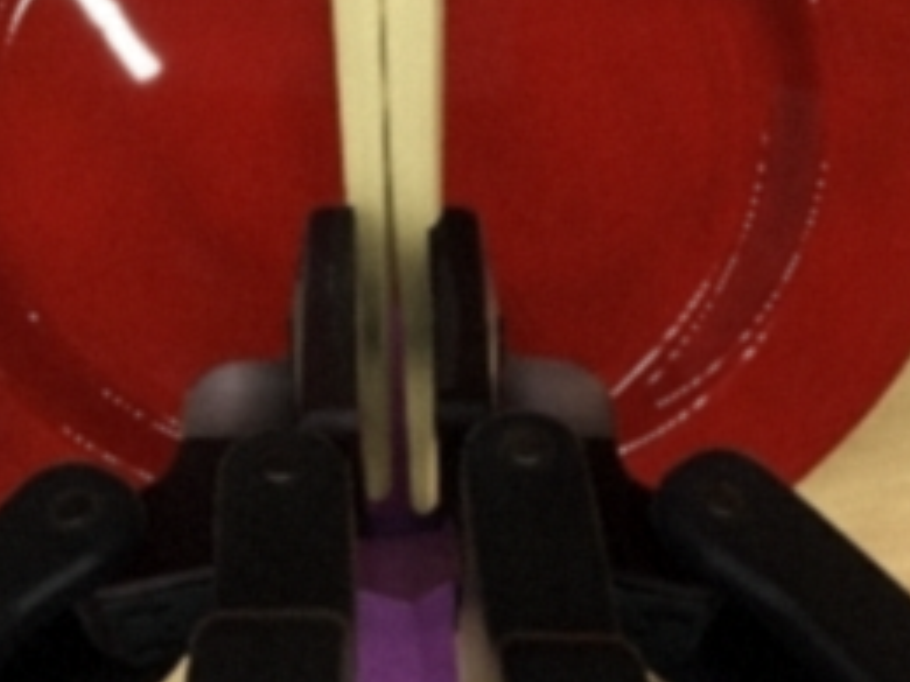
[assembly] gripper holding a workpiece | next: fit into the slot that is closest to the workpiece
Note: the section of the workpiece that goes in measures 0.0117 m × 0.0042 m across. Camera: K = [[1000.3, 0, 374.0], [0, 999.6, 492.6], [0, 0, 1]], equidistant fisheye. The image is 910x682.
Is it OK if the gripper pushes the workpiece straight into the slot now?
No. Tilt the workpiece's back end 6 degrees left, pivoting on its leading end. Roll it 26 degrees counterclockwise, as seen from its back end. Move the workpiece 2 mm closer to the camera. Then guide it straight in.
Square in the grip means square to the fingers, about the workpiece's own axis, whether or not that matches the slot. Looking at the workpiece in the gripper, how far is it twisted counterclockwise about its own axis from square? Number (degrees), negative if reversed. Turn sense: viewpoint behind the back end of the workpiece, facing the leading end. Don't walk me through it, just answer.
-23
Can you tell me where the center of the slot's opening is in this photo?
(402, 522)
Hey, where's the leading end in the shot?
(401, 497)
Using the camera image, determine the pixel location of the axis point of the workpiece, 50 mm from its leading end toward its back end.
(394, 220)
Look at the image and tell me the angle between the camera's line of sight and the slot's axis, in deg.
44 degrees
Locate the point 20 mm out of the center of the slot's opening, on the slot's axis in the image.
(386, 428)
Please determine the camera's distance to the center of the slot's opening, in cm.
15.9 cm
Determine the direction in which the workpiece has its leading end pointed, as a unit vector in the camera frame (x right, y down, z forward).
[0.04, 0.70, 0.72]
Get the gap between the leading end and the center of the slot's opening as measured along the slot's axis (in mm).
4 mm
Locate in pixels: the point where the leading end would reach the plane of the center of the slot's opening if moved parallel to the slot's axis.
(404, 513)
